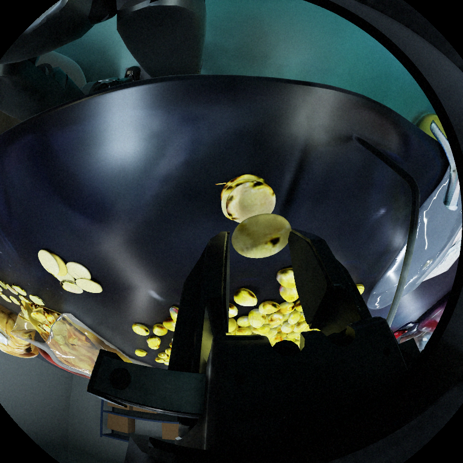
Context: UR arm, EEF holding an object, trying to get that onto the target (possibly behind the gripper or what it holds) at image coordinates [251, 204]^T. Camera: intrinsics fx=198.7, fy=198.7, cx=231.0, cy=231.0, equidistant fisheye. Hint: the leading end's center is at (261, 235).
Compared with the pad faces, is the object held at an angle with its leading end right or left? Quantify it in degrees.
Hard to tell from this view: probably between 22 degrees left and 15 degrees right. A closer look or another angle would help.

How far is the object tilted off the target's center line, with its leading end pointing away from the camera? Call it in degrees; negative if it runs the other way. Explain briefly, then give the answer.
If it were straight, the object would be seen about 44° from end-on
It's seen about 47° from end-on
Its rear end leans 47 - 44 = 3° away from the camera, so its leading end points towards the camera
Final answer: -3

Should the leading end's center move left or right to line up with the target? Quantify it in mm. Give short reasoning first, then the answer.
Leading end at (261, 235), target at (251, 204)
Gap along the axis ≈ 30.1 mm
Pushed straight on, it lands at (251, 205)
Its miss has a component of 0.1 px right
Scale that way ≈ 1.51 px/mm
Offset = 0.1 / 1.51 = 0.1 mm
Final answer: 0.1 mm left

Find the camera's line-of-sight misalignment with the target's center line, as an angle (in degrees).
34

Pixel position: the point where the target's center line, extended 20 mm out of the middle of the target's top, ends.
(257, 223)

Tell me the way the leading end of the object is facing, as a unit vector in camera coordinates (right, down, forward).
[-0.10, -0.70, 0.71]

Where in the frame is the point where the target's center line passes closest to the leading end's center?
(261, 234)

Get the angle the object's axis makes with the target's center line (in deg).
4
